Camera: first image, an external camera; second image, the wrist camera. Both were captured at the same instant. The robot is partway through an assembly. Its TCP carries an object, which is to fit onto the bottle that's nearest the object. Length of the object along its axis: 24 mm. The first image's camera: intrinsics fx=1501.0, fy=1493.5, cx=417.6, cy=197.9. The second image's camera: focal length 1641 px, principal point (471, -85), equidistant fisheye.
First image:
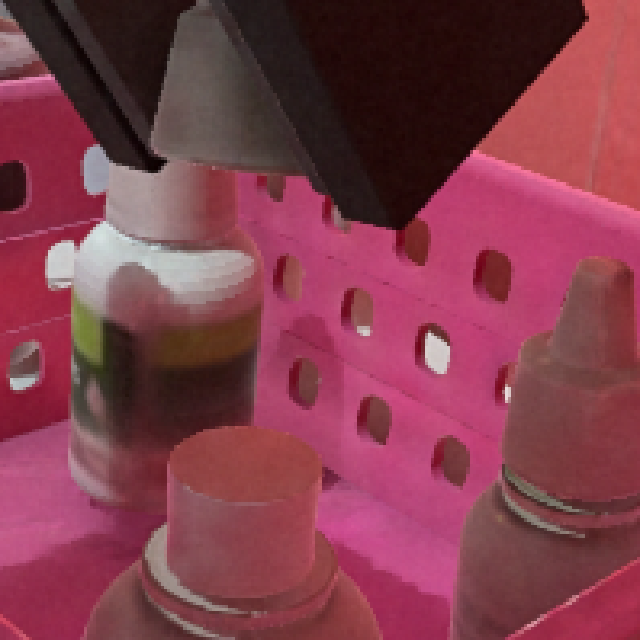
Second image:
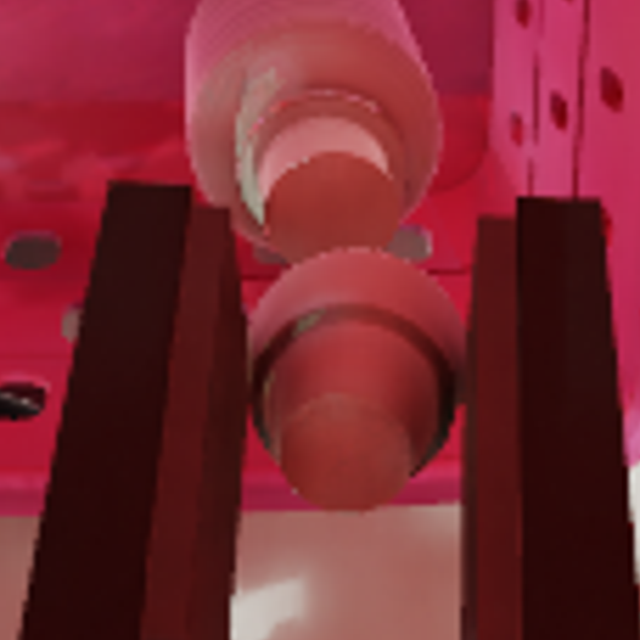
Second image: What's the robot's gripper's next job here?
Swing the object's tail end 6° right and 12° away from the camera, pivoting on its leading end. Then guide it straight on.
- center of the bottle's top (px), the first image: (246, 461)
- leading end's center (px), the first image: (263, 164)
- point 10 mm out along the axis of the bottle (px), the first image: (252, 366)
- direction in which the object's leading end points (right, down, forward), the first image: [-0.12, 0.99, 0.11]
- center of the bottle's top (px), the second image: (331, 214)
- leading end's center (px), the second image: (357, 353)
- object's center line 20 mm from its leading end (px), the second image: (348, 436)
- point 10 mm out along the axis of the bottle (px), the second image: (340, 256)
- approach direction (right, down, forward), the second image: [-0.16, -0.25, 0.95]
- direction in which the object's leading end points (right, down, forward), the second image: [-0.03, -0.07, 1.00]
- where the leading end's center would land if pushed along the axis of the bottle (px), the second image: (328, 213)
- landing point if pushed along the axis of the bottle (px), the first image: (245, 460)
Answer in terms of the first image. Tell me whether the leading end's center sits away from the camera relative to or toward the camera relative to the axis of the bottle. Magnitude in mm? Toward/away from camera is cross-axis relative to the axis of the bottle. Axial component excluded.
away, 0.3 mm
